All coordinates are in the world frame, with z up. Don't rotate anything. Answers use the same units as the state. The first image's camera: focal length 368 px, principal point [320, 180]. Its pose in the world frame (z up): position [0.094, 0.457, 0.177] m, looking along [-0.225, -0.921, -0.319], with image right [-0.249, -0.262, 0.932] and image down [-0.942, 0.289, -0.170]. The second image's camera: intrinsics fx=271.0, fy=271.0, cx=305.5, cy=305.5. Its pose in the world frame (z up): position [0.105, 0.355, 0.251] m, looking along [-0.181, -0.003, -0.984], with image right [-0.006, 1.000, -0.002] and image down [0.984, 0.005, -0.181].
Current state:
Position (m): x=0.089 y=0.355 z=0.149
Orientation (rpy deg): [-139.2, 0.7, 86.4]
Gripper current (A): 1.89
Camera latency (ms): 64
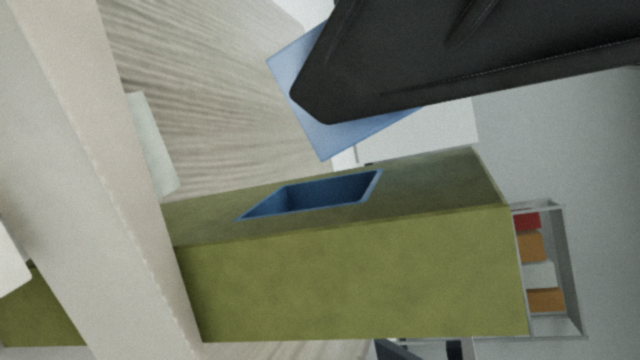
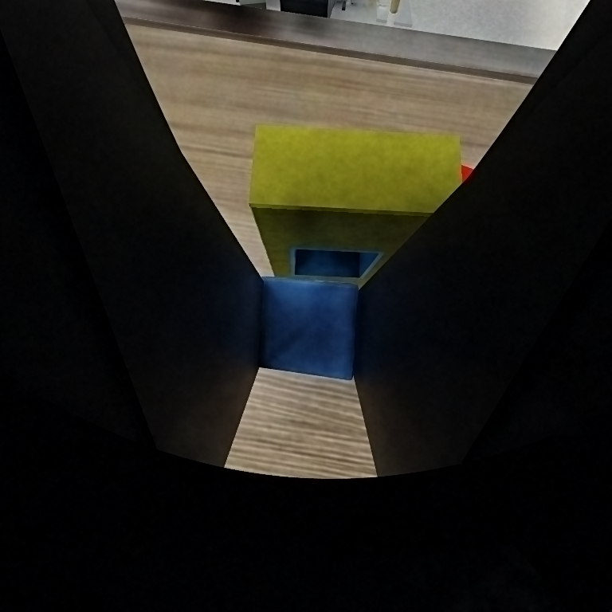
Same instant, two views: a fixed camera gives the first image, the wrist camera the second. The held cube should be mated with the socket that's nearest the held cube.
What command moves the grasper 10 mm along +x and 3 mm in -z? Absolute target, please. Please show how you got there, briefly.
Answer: Now at x=0.089 y=0.355 z=0.149
Move by x=0.010 y=0.000 z=-0.003
x: 0.089 + 0.010 = 0.099
y: 0.355 + 0.000 = 0.355
z: 0.149 - 0.003 = 0.146
=> x=0.099 y=0.355 z=0.146
